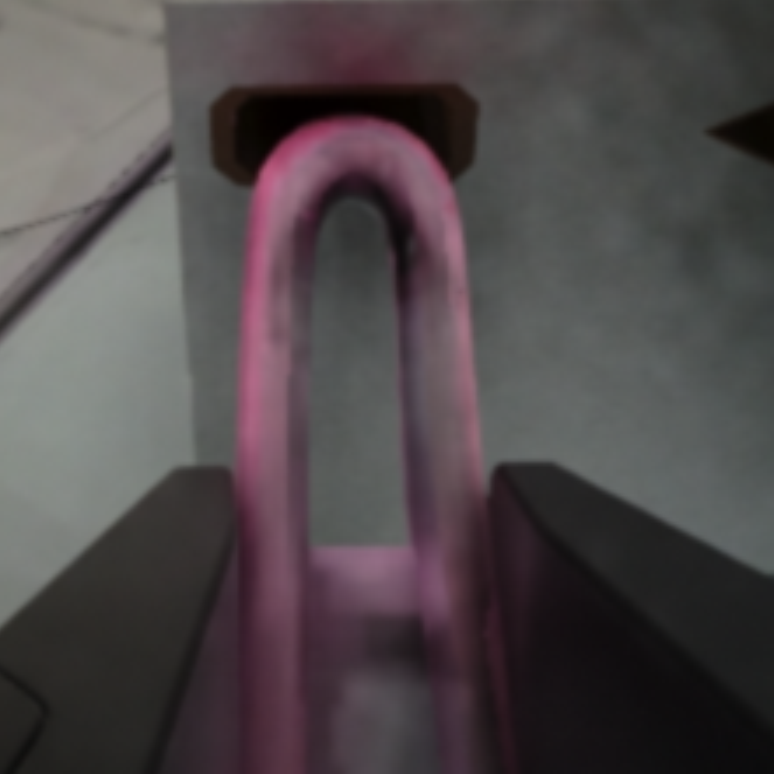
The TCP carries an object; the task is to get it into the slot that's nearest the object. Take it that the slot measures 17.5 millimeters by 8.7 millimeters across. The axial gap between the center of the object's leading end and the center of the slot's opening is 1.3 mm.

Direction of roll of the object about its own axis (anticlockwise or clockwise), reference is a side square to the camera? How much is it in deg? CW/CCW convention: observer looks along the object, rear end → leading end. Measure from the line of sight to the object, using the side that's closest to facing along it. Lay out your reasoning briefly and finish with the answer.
Across its leading end, its midline runs from [294, 130] to [402, 129]
Square to the camera, that would run from [294, 132] to [403, 127]
So it's rolled about 4° clockwise
So: Clockwise, 4 degrees
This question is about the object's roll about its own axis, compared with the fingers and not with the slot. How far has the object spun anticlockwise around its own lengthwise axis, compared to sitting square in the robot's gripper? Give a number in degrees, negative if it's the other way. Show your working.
Across its leading end, its midline runs from [294, 130] to [402, 129]
Square in the fingers, that would run from [294, 129] to [402, 130]
So it's rolled about 1° anticlockwise
So: +1
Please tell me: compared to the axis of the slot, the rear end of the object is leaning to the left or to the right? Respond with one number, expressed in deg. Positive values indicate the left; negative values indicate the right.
+1
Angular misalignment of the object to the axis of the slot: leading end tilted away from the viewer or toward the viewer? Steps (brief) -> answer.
If it were straight, the object would be seen about 40° from end-on
It's seen about 59° from end-on
Its rear end leans 59 - 40 = 19° away from the viewer, so its leading end points toward the viewer
So: Toward
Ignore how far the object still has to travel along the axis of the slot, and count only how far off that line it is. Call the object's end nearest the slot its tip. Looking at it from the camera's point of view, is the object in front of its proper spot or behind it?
front
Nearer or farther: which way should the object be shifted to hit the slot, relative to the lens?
Farther
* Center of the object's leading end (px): [348, 129]
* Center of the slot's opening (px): [343, 137]
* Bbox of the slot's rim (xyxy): [232, 93, 454, 178]
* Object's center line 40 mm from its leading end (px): [368, 640]
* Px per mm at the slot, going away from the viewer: 9.6
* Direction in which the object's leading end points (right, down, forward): [0.01, -0.89, 0.45]
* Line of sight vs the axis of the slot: 40 degrees
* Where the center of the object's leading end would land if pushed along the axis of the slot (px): [348, 119]
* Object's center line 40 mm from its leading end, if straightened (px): [376, 551]
